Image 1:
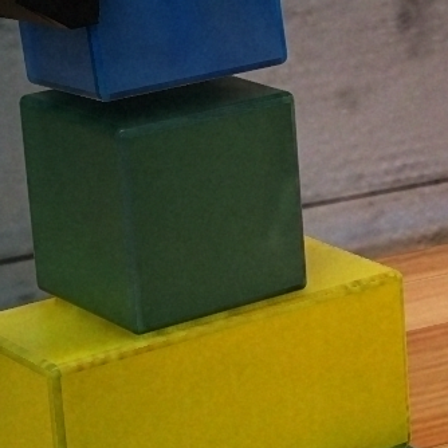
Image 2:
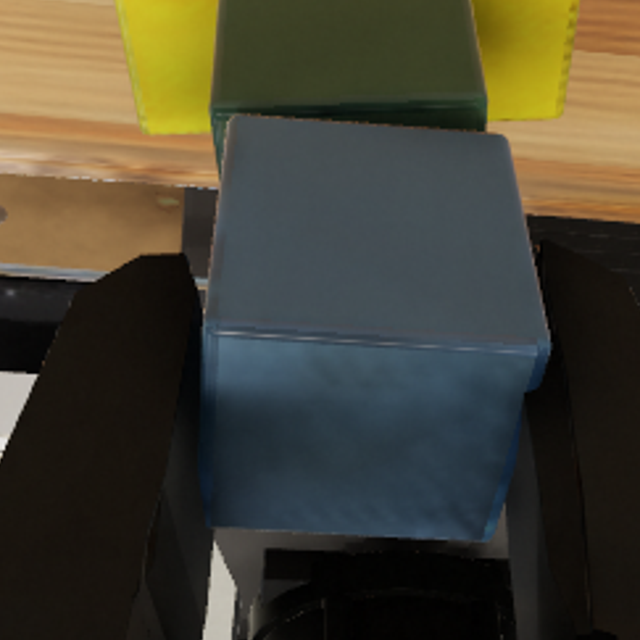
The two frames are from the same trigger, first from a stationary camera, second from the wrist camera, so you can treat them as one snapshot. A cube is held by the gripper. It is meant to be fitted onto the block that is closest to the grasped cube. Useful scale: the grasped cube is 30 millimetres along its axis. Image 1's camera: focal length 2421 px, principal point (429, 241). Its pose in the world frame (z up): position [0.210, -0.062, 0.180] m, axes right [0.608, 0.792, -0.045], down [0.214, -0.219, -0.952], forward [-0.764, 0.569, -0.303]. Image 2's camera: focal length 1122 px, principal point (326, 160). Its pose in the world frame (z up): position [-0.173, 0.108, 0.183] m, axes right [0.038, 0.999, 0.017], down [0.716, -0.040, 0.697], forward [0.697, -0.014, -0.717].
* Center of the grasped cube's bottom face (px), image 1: (156, 74)
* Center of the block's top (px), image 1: (154, 92)
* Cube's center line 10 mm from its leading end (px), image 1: (146, 5)
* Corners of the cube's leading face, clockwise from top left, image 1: (25, 85), (206, 48), (292, 63), (100, 104)
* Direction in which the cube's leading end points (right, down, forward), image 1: [0.12, 0.96, 0.23]
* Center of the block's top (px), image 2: (352, 203)
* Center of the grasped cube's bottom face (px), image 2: (355, 224)
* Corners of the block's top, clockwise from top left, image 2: (205, 110), (492, 98), (476, 283), (233, 292)
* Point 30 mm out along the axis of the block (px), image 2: (363, 439)
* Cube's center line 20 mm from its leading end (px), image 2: (358, 362)
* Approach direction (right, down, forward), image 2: [-0.02, -0.70, 0.72]
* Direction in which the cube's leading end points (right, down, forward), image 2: [0.01, -0.62, 0.78]
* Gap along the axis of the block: 2.6 mm
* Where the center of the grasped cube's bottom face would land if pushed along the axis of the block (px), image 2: (354, 206)
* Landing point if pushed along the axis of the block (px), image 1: (158, 92)
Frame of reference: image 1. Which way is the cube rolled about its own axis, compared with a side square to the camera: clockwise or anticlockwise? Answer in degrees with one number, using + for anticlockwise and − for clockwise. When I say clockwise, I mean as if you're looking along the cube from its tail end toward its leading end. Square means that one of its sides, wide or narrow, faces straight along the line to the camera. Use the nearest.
22.4
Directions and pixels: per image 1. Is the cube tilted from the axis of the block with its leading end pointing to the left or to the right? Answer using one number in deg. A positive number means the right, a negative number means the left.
3.9
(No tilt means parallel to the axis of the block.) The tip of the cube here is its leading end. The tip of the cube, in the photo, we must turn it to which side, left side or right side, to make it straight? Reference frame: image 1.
left
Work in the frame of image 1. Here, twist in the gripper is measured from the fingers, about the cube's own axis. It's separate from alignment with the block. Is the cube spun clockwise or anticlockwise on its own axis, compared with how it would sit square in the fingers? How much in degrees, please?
7.7° clockwise
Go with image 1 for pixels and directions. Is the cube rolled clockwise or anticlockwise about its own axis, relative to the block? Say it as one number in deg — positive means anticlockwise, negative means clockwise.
-7.1
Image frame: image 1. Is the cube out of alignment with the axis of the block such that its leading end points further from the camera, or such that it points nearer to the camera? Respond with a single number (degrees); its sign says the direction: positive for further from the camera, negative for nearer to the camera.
-4.5
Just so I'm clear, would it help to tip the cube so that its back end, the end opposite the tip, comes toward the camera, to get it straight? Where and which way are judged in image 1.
Yes
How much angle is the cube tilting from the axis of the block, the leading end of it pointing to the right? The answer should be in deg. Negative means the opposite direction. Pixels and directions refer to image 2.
1.0
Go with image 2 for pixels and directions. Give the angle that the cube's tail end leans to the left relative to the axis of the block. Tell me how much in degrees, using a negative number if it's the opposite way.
1.0
